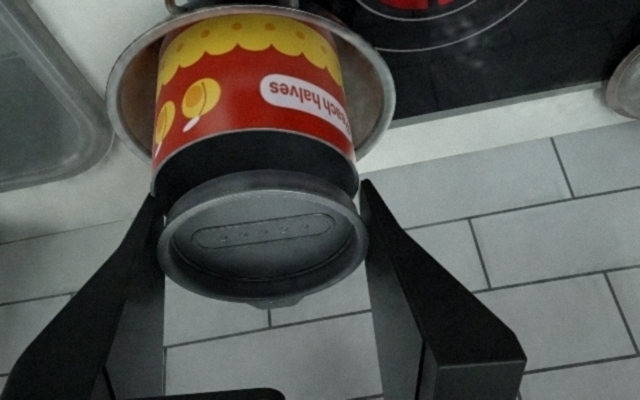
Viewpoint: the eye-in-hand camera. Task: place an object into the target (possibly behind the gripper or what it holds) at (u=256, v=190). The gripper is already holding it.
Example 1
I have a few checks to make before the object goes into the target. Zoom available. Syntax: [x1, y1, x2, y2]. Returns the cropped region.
[60, 10, 410, 360]
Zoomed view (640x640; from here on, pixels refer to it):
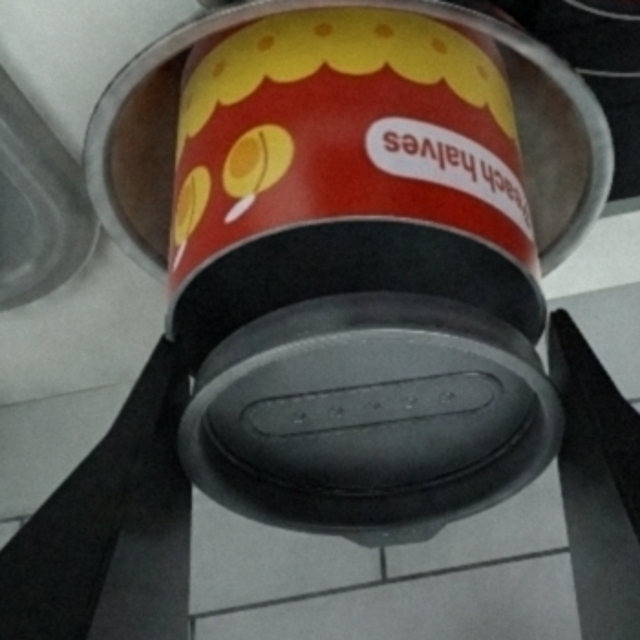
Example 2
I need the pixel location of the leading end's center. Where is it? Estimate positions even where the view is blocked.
(372, 399)
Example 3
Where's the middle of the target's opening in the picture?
(360, 330)
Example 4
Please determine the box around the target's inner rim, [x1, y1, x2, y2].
[172, 217, 538, 417]
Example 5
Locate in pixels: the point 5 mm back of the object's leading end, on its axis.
(373, 423)
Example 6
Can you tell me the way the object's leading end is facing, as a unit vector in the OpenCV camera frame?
[-0.10, -0.80, 0.59]
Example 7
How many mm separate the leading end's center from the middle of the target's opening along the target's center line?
9.0 mm
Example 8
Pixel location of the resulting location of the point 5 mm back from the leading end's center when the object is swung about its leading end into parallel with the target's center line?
(373, 424)
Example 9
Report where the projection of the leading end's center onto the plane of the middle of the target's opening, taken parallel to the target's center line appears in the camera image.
(369, 355)
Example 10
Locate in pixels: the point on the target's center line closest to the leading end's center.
(362, 375)
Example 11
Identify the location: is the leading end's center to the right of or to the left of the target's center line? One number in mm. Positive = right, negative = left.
1.3
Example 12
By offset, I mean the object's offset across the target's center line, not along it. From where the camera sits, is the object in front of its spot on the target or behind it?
behind
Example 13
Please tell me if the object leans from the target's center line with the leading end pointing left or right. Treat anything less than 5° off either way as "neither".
neither
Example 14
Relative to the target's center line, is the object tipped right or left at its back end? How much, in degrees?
left, 0.5°
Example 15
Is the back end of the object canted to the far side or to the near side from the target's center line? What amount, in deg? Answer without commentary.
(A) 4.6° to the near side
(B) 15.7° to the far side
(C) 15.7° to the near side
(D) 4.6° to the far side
A
